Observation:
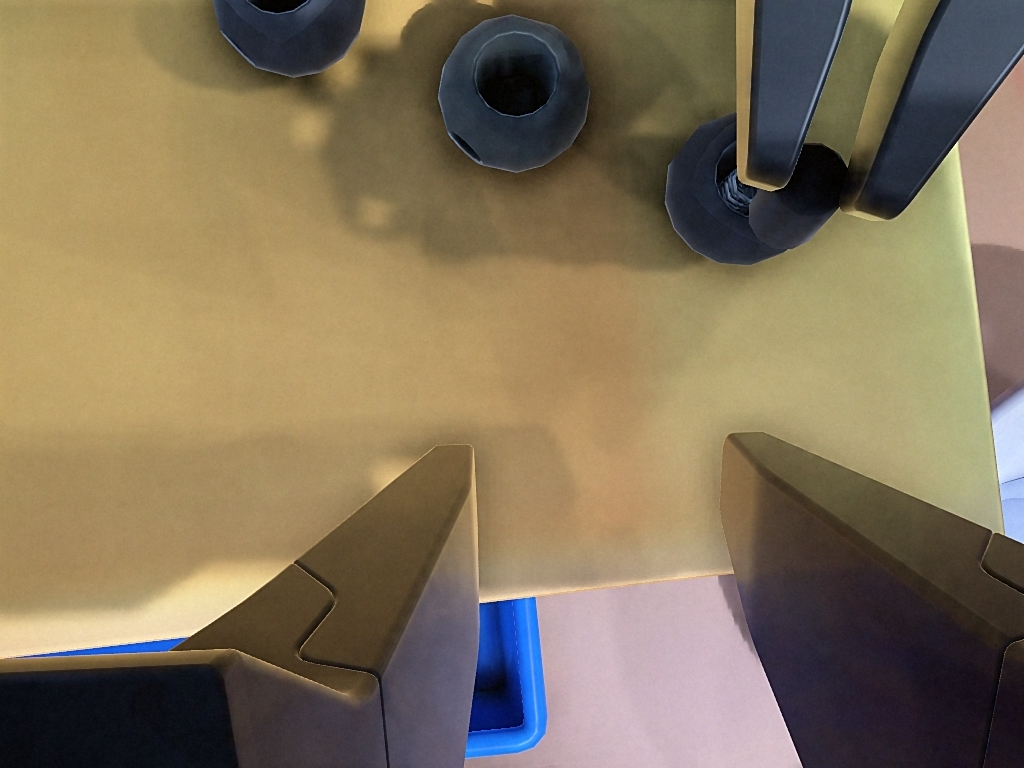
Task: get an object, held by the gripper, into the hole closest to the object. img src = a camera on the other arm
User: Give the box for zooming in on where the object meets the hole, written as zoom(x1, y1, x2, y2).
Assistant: zoom(630, 90, 940, 400)
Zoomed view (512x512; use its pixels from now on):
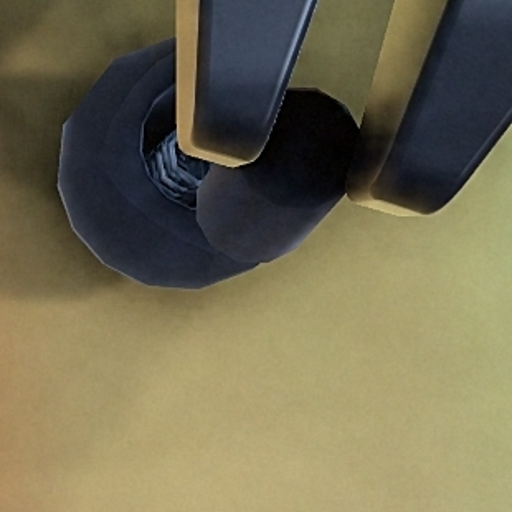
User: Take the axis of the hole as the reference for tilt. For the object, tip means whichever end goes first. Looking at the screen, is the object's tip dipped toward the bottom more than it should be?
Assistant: Yes
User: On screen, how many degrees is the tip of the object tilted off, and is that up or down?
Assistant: 7°, down
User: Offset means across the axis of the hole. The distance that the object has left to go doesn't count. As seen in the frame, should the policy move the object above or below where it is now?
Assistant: Above
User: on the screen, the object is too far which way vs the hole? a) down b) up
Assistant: a
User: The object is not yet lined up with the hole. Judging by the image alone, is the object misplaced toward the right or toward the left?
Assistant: Toward the right
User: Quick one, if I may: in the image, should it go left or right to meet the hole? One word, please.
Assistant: left
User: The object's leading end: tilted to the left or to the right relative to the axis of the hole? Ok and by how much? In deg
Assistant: 4 deg right
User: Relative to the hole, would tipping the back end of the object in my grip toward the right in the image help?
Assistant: Yes
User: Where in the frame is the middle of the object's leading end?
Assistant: [251, 209]
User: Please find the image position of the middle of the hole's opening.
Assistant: [209, 142]
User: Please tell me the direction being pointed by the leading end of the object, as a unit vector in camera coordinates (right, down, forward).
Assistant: [0.03, 0.14, 0.99]
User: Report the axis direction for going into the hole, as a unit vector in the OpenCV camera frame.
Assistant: [-0.03, 0.02, 1.00]
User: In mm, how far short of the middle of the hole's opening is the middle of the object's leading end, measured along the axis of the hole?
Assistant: 2.7 mm
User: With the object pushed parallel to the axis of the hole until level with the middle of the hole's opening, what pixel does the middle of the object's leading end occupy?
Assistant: [240, 216]
